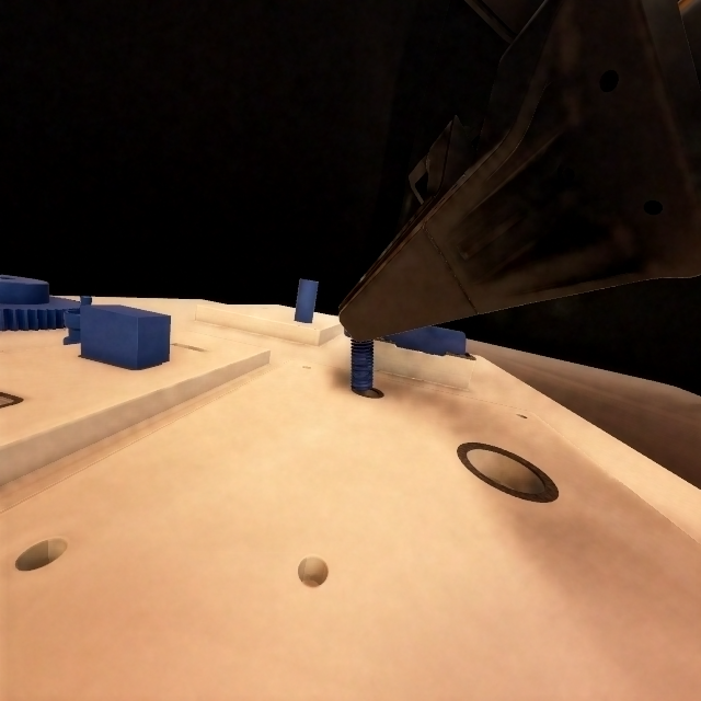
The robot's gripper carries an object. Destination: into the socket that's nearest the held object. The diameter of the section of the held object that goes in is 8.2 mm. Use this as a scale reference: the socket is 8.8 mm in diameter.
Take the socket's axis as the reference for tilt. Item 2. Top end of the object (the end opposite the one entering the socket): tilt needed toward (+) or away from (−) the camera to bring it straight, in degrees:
-7°
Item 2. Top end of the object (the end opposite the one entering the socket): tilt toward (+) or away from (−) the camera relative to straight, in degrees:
7°
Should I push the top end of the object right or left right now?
Right
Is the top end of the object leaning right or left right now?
Left
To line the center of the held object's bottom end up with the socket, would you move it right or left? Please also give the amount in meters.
Right, 0.0024 m
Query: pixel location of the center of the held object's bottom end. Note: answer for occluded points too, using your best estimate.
(361, 386)
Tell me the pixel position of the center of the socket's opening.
(367, 391)
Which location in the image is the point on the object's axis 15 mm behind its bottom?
(362, 348)
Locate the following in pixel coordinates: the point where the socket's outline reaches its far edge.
(368, 387)
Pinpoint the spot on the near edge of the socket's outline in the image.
(366, 395)
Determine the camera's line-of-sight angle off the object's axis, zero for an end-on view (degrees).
65°
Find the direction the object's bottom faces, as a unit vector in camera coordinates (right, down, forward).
[0.00, 0.96, 0.29]
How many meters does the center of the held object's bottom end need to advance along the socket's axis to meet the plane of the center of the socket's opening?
0.0018 m
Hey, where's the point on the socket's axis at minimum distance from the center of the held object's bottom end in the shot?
(368, 387)
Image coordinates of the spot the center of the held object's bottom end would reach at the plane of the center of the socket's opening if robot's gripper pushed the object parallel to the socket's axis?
(360, 391)
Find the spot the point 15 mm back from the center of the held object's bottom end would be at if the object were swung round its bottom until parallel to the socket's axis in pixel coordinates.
(369, 348)
